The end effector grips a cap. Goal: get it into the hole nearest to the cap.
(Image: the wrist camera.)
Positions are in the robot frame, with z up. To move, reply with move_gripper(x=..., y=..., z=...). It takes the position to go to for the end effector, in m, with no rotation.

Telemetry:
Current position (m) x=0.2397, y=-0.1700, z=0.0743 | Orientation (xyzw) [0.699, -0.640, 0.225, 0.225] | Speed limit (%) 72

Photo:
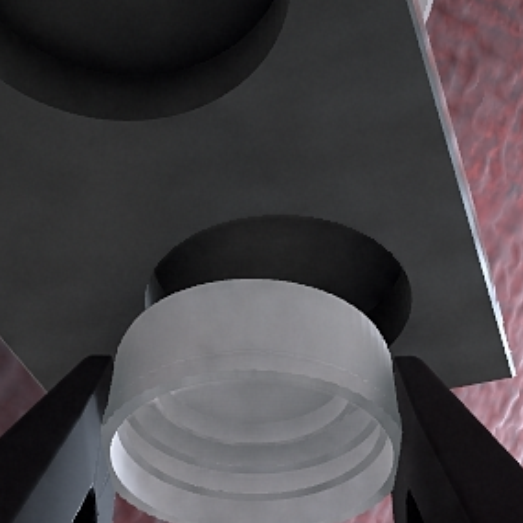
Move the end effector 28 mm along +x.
move_gripper(x=0.2677, y=-0.1700, z=0.0743)
